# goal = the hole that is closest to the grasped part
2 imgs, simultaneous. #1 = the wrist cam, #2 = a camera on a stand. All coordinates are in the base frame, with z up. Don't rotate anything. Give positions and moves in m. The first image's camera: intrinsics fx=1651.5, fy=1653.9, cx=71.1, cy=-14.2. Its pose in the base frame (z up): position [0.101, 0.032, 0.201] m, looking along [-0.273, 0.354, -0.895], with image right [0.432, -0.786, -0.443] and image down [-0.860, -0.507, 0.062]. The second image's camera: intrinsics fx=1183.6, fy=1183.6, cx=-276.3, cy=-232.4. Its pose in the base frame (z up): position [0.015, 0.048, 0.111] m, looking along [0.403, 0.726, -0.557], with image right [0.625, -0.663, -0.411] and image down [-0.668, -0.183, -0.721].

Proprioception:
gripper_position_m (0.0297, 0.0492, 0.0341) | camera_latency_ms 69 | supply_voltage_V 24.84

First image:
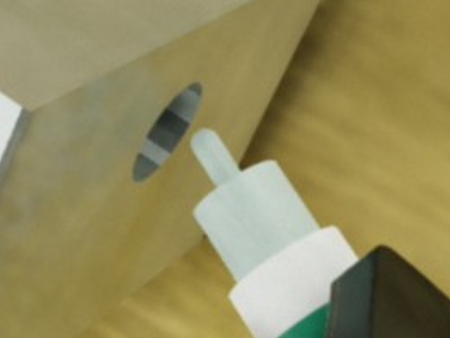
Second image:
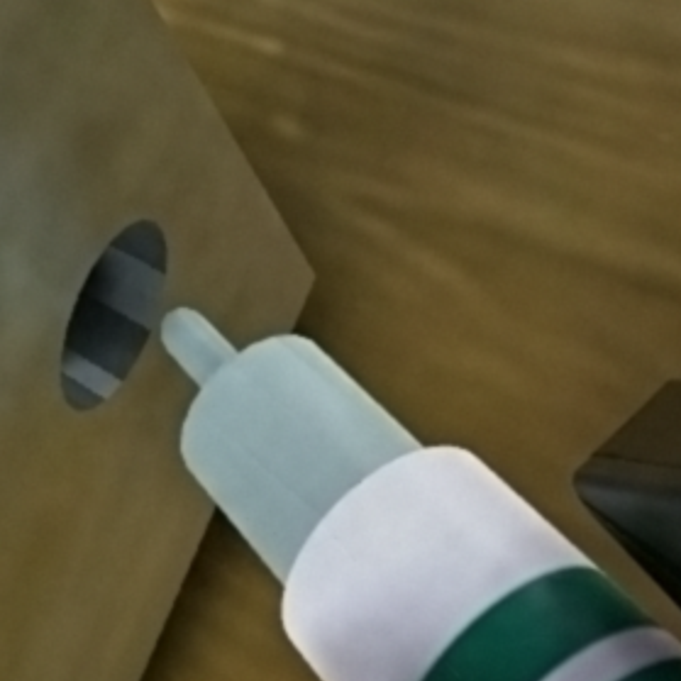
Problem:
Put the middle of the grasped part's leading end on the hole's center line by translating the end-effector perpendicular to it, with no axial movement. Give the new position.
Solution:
(0.0278, 0.0492, 0.0348)

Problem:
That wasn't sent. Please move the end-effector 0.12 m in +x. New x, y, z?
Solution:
(0.1497, 0.0492, 0.0341)
